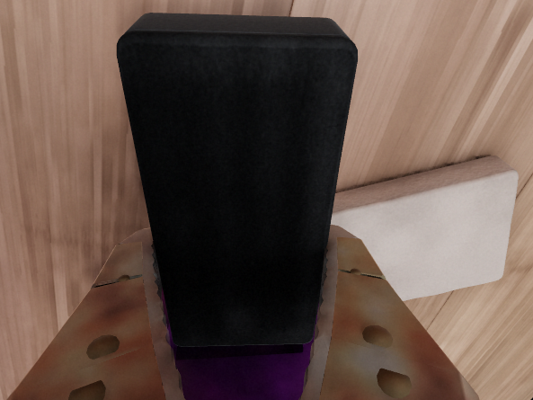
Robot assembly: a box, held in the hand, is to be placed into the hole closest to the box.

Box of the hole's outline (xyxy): [163, 302, 304, 361]
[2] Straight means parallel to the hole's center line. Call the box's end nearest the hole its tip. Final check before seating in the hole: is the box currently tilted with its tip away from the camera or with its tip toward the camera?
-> It is tilted with its tip 3° away from the camera.
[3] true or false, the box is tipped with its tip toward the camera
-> false
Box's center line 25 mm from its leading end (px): (243, 285)
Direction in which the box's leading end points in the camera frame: [-0.02, 0.82, 0.57]
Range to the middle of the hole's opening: 19.1 cm
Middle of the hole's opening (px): (234, 329)
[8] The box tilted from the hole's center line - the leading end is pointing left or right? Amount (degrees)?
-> 0°
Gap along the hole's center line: 6.0 mm
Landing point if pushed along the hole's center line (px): (244, 329)
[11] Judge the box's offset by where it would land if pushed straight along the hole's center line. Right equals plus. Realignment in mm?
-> -4.7 mm
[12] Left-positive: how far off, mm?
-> -4.7 mm
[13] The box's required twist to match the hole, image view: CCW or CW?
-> CCW
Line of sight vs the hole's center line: 37°
